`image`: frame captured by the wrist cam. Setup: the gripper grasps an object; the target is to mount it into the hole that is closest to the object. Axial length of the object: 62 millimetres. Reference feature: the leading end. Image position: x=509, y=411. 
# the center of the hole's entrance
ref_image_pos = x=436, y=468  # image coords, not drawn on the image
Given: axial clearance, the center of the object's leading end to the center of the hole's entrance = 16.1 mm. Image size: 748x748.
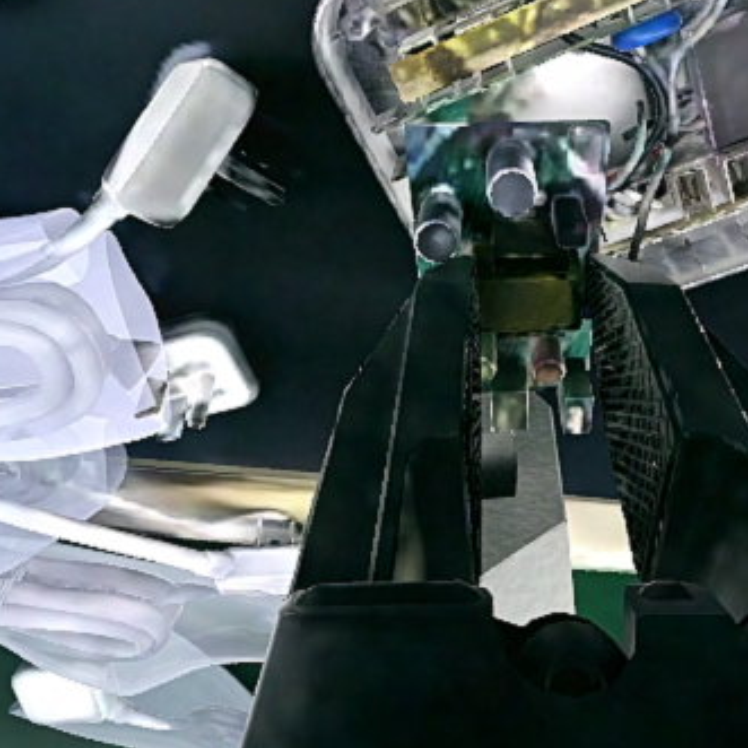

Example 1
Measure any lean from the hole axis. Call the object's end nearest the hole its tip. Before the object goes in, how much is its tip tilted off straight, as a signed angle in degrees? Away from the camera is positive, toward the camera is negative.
+2°
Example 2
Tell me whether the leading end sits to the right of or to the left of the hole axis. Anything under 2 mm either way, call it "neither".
Right
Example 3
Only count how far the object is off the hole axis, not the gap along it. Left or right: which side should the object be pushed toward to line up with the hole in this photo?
left
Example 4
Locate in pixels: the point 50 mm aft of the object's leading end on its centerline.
x=509, y=202
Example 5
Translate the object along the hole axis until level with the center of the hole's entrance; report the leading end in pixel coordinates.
x=516, y=461
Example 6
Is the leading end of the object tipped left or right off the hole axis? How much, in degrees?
Left, 6°
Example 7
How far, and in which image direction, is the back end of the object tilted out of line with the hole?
6° to the right
